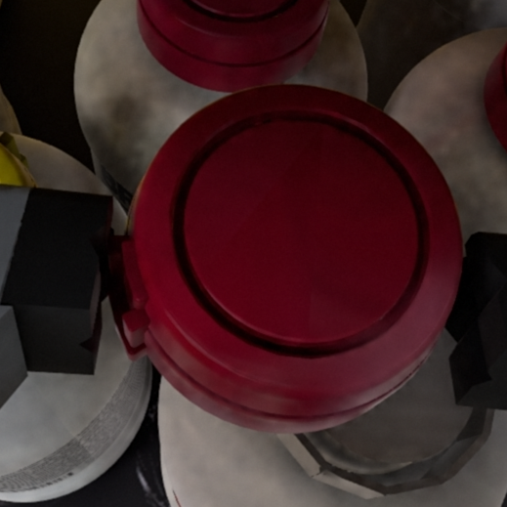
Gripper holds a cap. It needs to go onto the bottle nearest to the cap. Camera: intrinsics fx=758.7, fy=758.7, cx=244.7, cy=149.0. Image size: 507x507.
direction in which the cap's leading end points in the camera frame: [-0.10, 0.44, 0.89]

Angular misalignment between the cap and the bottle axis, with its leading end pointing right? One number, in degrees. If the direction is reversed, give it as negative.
-1
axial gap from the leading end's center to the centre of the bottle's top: 26.4 mm
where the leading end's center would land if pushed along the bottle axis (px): (254, 318)
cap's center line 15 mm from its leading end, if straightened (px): (289, 233)

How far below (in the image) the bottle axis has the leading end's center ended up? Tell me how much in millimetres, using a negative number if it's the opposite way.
-7.4

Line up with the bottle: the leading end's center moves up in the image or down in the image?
down
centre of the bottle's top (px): (388, 364)
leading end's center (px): (273, 270)
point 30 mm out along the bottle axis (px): (446, 320)
